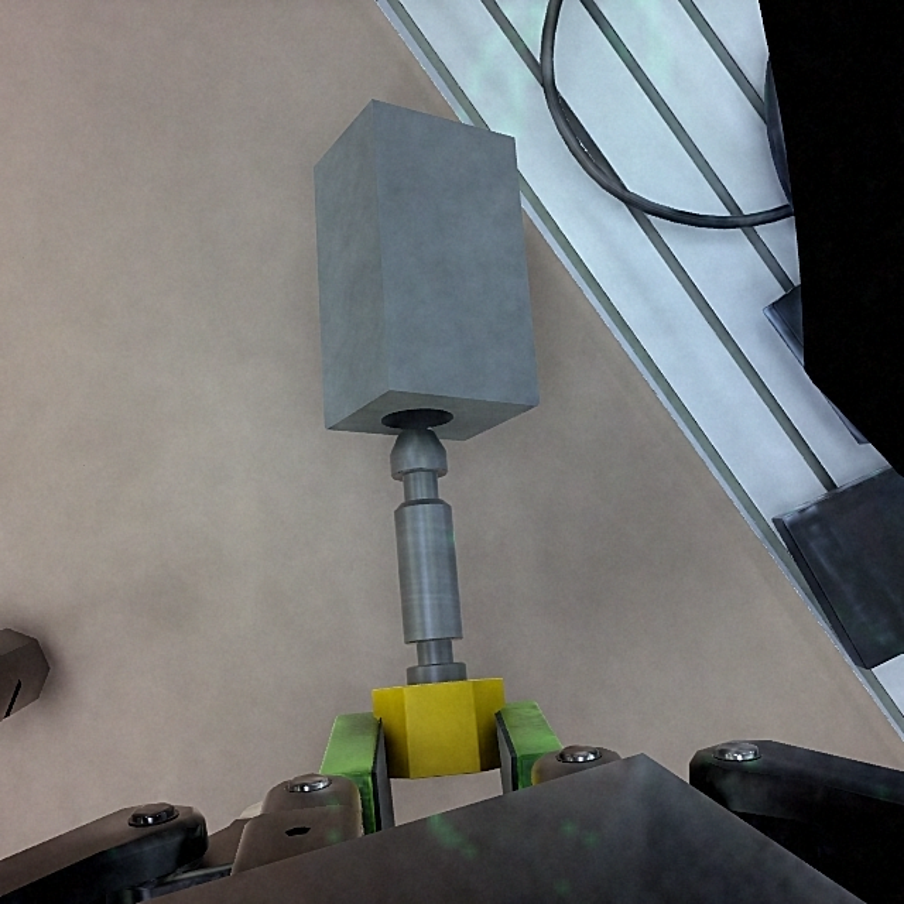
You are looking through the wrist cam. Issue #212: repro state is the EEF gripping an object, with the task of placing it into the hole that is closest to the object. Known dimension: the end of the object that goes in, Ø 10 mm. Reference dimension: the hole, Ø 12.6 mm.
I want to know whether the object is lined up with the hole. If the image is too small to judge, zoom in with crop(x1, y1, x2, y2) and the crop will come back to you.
crop(270, 350, 530, 610)
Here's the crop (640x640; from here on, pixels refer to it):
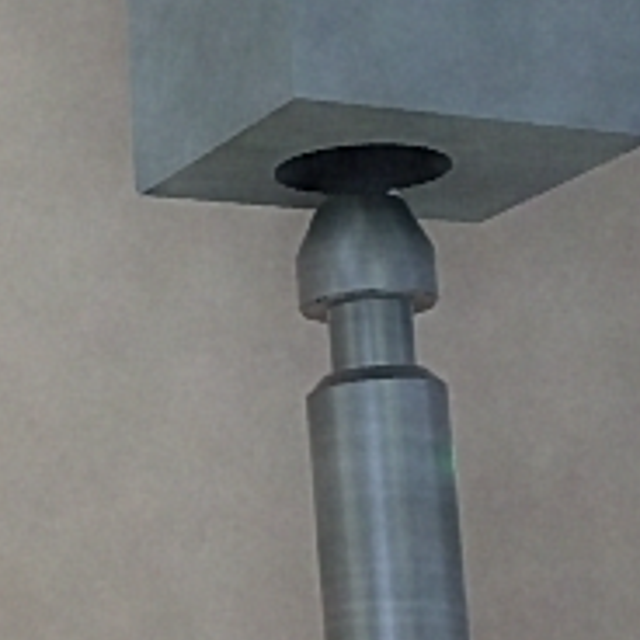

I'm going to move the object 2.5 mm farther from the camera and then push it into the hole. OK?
Not yet. That move goes the wrong way. Shift the object 2.5 mm closer to the camera. Then slide it straight in.

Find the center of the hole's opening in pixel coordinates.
[363, 169]

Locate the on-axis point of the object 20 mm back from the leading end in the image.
[384, 480]

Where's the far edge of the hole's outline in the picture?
[364, 193]

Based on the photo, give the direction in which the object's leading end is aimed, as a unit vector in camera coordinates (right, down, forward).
[-0.09, -0.97, 0.23]

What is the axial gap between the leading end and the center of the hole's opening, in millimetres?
1.6

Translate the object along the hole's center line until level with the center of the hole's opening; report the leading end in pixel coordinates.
[358, 179]
